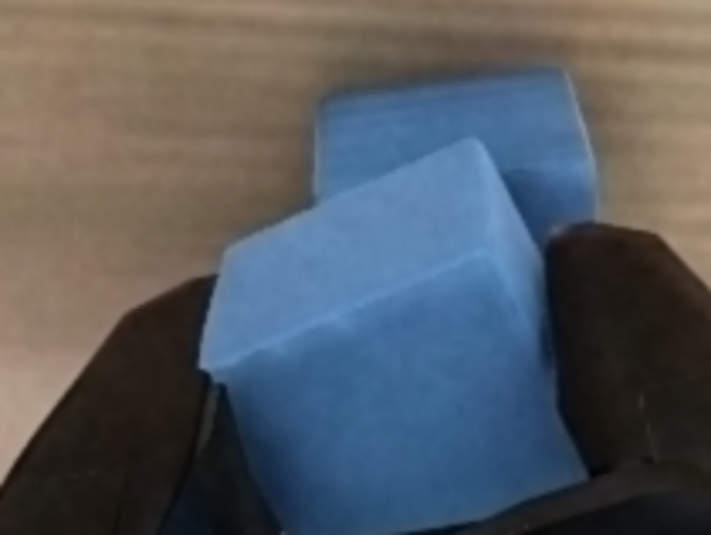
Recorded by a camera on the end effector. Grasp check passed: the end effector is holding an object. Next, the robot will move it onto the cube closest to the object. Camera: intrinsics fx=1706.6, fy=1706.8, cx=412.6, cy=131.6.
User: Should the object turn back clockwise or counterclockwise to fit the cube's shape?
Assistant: clockwise
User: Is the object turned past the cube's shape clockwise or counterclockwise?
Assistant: counterclockwise
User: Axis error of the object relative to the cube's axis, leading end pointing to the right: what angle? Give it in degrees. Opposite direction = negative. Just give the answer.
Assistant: 4
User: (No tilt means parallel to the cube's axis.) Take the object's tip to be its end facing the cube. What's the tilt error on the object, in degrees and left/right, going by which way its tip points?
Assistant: 4° right
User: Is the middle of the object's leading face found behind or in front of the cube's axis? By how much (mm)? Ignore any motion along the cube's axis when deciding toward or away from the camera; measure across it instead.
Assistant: in front, 2.4 mm
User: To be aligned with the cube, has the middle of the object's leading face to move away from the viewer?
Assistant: yes
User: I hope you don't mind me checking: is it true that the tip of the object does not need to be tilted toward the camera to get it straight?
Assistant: No
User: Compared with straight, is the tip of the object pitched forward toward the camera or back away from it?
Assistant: The tip is pitched back away from the camera.
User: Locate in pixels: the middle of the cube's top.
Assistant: (466, 300)
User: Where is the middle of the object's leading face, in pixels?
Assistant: (409, 303)
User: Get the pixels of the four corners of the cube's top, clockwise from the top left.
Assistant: (311, 194), (596, 161), (612, 400), (344, 431)
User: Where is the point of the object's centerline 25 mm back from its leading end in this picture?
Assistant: (404, 429)
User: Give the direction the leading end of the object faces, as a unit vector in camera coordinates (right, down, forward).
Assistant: [0.01, -0.36, 0.93]
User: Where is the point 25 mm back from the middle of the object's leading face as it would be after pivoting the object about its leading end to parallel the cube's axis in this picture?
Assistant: (423, 439)
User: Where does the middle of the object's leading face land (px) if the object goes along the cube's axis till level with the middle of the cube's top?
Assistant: (407, 288)
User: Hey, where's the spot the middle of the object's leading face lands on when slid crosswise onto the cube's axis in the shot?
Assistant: (469, 316)
